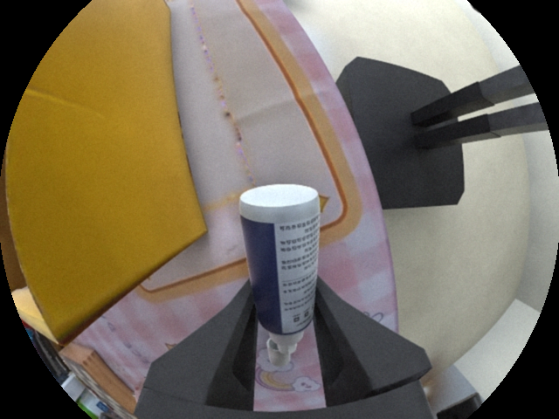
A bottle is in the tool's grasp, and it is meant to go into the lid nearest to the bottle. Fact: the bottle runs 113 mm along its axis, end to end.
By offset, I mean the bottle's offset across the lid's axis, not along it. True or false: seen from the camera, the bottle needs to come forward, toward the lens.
False

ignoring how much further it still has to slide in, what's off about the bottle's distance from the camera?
it's too close

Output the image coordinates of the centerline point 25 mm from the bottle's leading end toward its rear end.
[286, 329]

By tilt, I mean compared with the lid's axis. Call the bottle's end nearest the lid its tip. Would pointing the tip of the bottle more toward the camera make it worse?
No

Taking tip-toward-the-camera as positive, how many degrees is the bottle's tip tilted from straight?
-14 degrees

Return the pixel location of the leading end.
[287, 346]

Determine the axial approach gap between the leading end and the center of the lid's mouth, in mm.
5

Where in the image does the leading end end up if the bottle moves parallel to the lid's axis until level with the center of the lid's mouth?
[287, 350]

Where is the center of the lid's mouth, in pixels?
[278, 342]

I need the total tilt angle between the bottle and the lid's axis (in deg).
14
